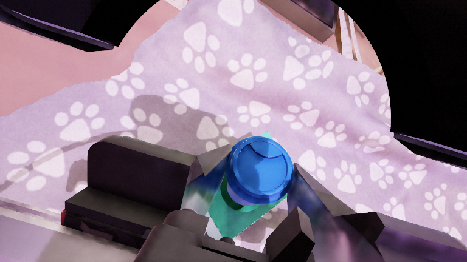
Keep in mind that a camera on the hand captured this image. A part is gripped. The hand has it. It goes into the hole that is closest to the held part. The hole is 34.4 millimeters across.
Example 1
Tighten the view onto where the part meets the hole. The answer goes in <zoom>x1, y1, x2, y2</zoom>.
<zoom>200, 142, 320, 262</zoom>
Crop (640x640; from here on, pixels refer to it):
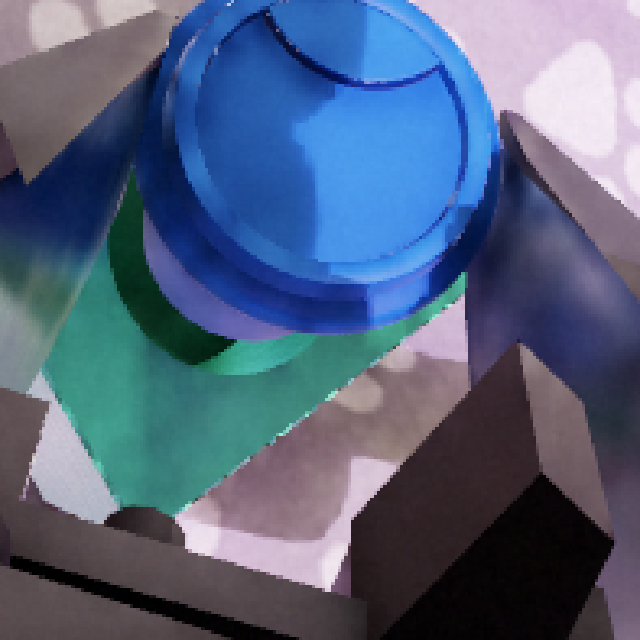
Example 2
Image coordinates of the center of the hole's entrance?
(233, 236)
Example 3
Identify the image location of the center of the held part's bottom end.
(246, 235)
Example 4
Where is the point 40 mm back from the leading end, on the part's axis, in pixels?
(322, 137)
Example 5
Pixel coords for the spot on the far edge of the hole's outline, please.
(350, 216)
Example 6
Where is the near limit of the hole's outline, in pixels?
(108, 258)
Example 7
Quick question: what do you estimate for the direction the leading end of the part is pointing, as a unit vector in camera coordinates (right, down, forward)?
[-0.15, 0.44, 0.88]
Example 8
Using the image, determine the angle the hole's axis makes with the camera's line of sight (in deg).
22 degrees
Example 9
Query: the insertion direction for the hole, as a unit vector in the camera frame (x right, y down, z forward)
[-0.33, 0.26, 0.91]
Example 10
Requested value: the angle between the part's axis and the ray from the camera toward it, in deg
18 degrees
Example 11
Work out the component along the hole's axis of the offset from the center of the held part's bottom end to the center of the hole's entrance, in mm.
5 mm
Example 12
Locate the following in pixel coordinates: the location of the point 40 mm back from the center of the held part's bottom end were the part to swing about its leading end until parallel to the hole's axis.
(394, 209)
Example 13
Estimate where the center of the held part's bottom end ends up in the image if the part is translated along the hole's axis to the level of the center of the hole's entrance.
(233, 237)
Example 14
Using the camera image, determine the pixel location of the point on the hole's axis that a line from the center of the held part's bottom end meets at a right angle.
(246, 234)
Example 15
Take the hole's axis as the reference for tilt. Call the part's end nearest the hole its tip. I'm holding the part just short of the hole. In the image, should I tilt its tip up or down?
Up
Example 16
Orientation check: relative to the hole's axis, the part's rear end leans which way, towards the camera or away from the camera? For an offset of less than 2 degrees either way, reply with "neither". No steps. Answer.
towards
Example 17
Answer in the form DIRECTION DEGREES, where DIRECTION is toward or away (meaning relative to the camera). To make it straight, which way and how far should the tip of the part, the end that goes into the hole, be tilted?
toward 8
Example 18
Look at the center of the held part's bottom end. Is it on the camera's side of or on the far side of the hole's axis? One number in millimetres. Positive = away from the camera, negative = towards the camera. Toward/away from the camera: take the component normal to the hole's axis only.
0
